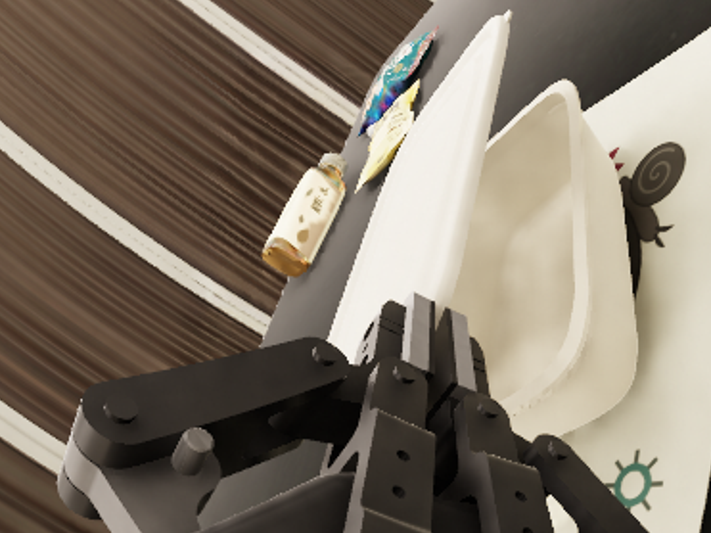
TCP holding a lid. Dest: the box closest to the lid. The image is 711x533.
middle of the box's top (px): (483, 251)
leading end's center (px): (418, 214)
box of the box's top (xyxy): [379, 80, 588, 459]
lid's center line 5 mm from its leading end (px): (407, 209)
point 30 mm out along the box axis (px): (429, 216)
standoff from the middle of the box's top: 34.5 mm
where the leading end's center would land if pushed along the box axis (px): (480, 255)
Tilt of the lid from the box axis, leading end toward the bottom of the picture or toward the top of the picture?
up
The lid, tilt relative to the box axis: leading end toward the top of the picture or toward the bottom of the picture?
up
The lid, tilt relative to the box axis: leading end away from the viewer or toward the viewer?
toward
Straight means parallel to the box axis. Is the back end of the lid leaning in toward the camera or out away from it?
away
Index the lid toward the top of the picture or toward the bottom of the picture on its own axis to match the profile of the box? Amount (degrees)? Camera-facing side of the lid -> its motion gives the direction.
up, 8.3°
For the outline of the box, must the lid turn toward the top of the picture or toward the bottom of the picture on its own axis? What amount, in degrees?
up, 8.3°
